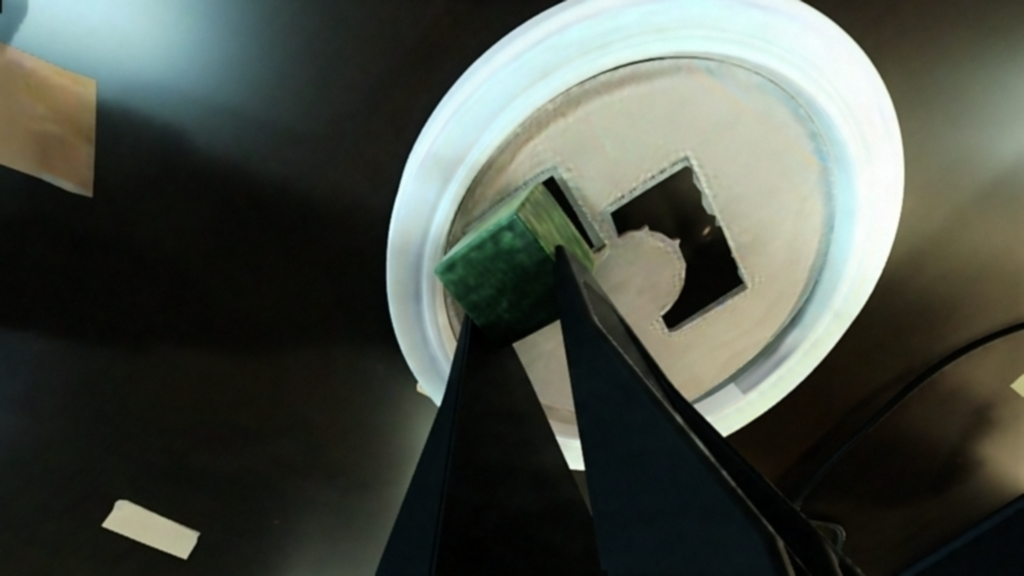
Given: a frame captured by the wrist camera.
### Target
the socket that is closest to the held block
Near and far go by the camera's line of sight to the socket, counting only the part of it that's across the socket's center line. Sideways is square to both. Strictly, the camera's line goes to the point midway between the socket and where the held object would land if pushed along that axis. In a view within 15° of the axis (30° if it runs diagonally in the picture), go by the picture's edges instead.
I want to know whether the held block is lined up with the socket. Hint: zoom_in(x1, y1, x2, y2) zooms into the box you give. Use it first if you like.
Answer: zoom_in(350, 80, 660, 390)
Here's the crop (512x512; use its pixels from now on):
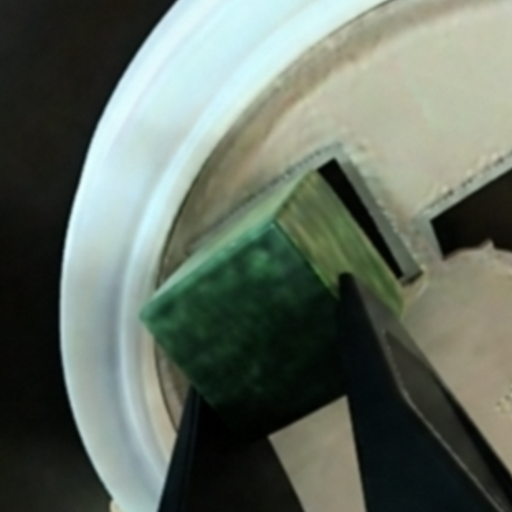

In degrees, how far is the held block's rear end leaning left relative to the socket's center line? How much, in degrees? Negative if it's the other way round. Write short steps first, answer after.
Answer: Leading end at (299, 272)
20 mm back along its center line: (273, 317)
If it were straight, that would be at (320, 318)
The difference has a component of 41.9 px left
At about 6.11 px/mm, that's 41.9 / 6.11 = 6.9 mm
Its rear end leans asin(6.9 / 20) = 20° that way, so its leading end points right
Answer: 20

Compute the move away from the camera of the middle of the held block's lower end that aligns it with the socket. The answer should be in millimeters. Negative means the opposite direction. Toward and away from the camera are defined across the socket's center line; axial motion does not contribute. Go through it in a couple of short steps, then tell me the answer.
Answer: Leading end at (299, 272), socket at (306, 264)
Gap along the axis ≈ 9.2 mm
Pushed straight in, it lands at (291, 255)
Its miss has a component of 14.4 px toward the camera
Scale that way ≈ 4.6 px/mm
Offset = 14.4 / 4.6 = 3.1 mm
Answer: 3.1

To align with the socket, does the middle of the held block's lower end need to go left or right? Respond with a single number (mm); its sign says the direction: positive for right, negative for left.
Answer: 1.9

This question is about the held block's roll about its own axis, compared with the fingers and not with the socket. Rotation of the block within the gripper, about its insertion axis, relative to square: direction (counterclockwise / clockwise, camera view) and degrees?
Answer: clockwise, 2°

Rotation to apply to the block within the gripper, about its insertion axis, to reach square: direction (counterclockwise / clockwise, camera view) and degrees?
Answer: counterclockwise, 2°

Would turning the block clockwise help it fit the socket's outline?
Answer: Yes.

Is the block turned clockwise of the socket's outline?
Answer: No.

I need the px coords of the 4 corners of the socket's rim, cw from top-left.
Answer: (180, 252), (336, 138), (424, 274), (279, 371)

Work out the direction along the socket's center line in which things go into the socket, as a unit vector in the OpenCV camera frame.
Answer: [-0.13, -0.46, 0.88]

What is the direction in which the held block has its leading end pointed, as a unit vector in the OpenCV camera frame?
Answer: [0.25, -0.46, 0.85]

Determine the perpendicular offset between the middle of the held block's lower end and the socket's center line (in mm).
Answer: 3.6 mm
